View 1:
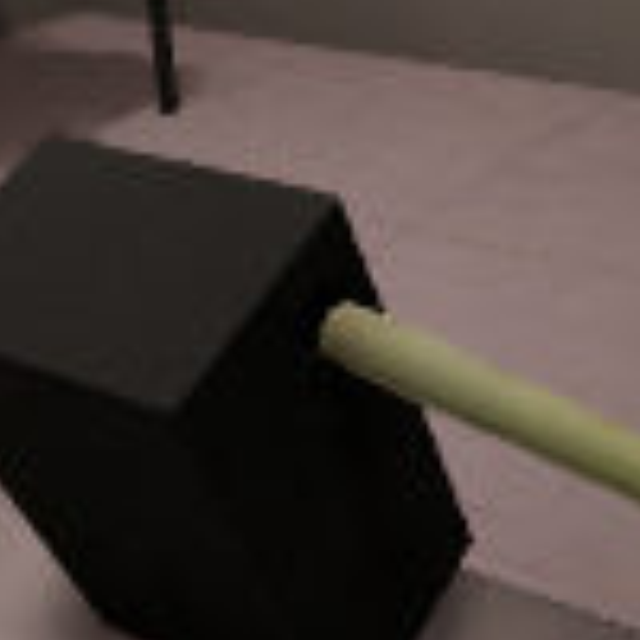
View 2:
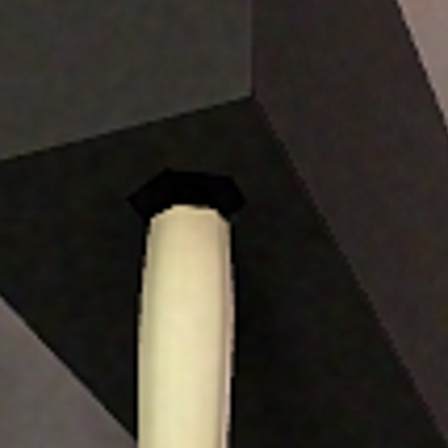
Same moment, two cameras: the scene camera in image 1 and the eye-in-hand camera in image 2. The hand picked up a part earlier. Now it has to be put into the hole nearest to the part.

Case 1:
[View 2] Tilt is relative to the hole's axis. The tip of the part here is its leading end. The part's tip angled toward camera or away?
toward
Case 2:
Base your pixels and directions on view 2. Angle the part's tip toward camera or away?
away
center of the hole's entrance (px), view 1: (323, 323)
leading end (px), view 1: (325, 322)
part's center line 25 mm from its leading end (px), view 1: (536, 421)
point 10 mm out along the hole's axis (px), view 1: (404, 345)
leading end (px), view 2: (190, 207)
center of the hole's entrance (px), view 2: (189, 204)
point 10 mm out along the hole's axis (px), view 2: (185, 316)
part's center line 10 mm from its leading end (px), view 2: (186, 330)
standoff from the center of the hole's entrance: 0.2 mm
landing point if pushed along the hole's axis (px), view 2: (190, 204)
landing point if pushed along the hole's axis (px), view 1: (324, 322)
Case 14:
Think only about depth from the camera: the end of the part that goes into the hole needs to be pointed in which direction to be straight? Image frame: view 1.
Away from the camera
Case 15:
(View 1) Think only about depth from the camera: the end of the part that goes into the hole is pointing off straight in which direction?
Toward the camera
